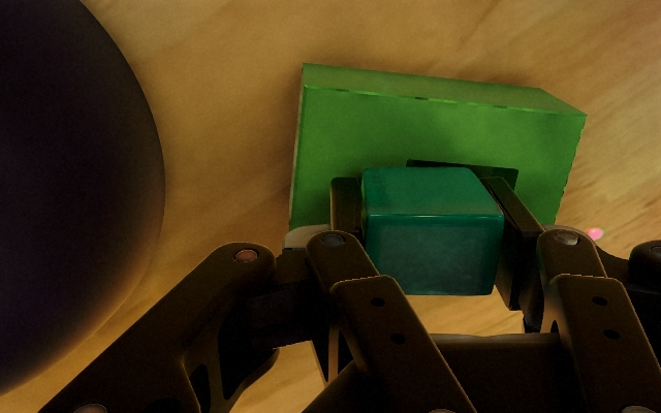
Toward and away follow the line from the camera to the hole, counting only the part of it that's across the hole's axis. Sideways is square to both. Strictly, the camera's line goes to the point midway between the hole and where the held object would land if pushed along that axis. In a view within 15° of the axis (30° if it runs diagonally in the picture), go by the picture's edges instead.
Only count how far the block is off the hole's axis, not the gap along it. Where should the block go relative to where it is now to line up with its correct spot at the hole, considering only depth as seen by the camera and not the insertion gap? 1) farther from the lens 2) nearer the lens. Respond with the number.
1
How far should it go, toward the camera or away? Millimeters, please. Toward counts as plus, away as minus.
-7.9 mm
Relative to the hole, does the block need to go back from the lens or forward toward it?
Back from the lens, 7.9 mm.
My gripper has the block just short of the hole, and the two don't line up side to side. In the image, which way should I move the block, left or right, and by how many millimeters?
Right, 11.0 mm
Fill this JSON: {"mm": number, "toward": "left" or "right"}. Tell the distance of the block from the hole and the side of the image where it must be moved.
{"mm": 11.0, "toward": "right"}
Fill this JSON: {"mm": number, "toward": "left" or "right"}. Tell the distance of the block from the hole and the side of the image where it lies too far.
{"mm": 11.0, "toward": "left"}
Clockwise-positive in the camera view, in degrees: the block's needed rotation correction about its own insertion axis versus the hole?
6.0°
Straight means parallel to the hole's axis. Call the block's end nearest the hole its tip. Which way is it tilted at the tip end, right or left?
right
